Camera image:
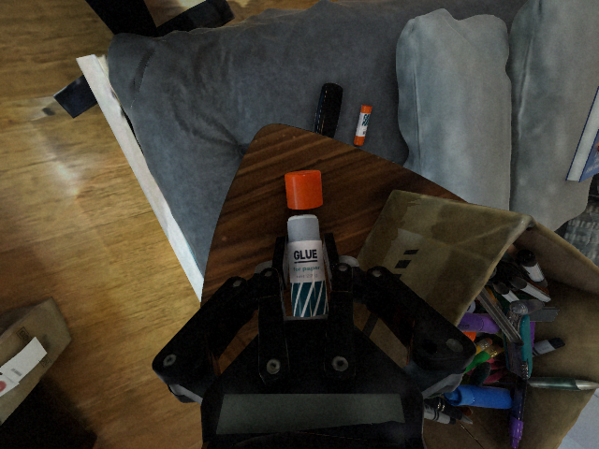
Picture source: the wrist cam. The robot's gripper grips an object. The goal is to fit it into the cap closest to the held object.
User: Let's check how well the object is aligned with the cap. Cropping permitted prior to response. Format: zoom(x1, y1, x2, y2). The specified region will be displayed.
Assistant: zoom(200, 160, 390, 350)
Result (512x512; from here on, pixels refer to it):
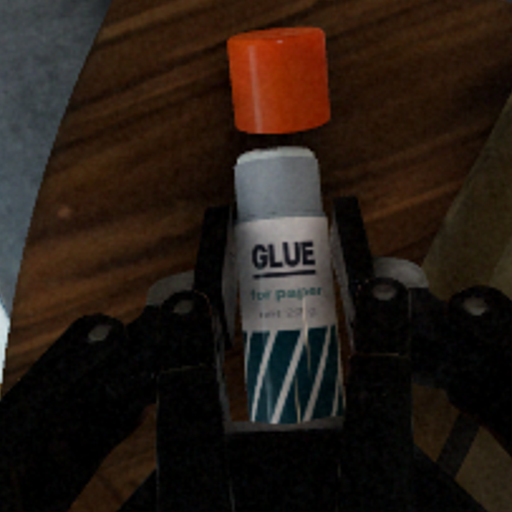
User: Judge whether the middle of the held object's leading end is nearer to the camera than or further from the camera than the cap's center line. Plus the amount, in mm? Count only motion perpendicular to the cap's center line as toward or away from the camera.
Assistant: Hard to tell from this view: somewhere between 6.0 mm nearer and 7.0 mm further. I'd look again from closer, or from another side.
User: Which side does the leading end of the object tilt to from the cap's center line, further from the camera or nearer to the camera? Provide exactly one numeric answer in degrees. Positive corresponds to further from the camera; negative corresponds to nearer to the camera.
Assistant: 26
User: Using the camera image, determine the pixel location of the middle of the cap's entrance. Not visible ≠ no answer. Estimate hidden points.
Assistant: (283, 121)
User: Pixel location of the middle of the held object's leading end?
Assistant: (275, 153)
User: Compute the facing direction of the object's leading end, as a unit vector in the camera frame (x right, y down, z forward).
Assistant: [-0.08, -0.99, 0.15]
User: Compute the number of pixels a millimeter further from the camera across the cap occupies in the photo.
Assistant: 0.8
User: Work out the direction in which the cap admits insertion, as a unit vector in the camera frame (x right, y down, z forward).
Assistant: [-0.09, -0.95, -0.31]
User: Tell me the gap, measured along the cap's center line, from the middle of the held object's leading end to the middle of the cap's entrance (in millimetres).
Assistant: 9.2 mm
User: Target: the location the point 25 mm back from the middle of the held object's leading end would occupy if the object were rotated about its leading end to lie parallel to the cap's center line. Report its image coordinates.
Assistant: (282, 232)
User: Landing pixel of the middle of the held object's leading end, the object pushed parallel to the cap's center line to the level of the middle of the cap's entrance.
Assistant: (272, 123)
